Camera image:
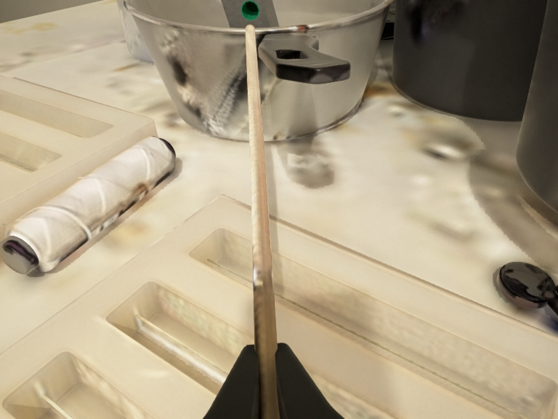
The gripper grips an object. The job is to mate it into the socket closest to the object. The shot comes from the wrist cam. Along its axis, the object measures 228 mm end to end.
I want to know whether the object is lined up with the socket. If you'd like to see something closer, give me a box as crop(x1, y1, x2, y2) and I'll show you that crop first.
crop(200, 0, 300, 100)
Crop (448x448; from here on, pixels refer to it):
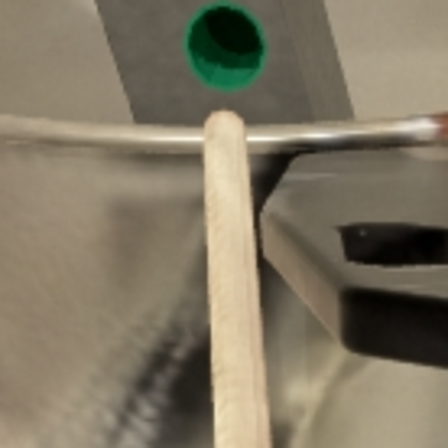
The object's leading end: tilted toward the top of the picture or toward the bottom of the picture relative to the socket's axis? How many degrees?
up, 4 degrees
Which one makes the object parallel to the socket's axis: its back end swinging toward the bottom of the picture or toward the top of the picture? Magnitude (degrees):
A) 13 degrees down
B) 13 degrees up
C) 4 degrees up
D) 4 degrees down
C
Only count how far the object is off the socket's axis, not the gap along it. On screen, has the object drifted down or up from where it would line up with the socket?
Up
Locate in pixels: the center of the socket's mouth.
(225,46)
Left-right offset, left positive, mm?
-7 mm
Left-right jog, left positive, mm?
7 mm
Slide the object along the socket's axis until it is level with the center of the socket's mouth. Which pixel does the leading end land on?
(273,12)
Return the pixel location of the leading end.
(224,130)
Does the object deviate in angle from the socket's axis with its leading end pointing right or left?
left
